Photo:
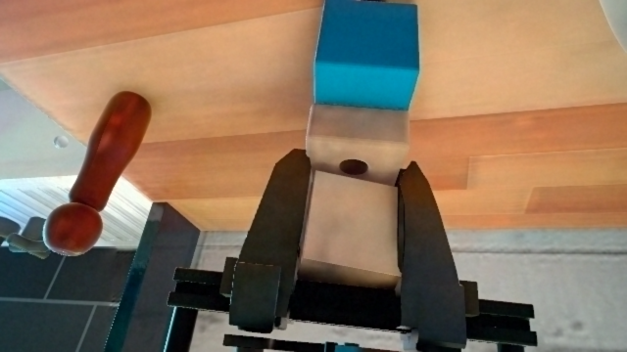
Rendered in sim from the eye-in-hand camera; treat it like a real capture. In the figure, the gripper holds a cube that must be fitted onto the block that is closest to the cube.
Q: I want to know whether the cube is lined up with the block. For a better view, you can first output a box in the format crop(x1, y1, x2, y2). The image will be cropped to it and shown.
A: crop(230, 70, 490, 330)
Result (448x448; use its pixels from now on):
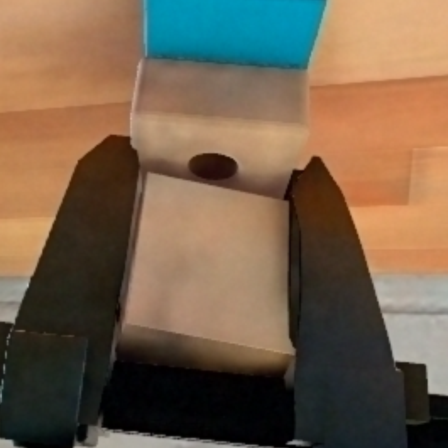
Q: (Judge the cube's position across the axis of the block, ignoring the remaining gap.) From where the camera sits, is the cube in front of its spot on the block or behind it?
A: behind
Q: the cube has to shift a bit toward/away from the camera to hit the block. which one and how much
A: toward, 11.8 mm
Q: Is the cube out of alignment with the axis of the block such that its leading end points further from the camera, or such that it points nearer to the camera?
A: further
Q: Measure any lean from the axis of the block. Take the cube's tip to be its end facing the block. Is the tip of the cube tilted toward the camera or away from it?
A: away
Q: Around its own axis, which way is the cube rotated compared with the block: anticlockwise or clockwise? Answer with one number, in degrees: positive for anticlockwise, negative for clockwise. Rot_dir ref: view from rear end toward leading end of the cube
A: -11
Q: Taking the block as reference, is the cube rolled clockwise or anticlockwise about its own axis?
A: clockwise
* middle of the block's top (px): (213, 171)
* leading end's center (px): (208, 229)
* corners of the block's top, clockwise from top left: (128, 114), (313, 130), (283, 217), (132, 203)
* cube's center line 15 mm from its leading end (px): (203, 299)
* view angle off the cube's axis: 58°
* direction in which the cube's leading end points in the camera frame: [0.12, -0.80, 0.58]
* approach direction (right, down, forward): [0.12, -0.84, 0.52]
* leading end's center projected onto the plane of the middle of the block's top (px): (210, 203)
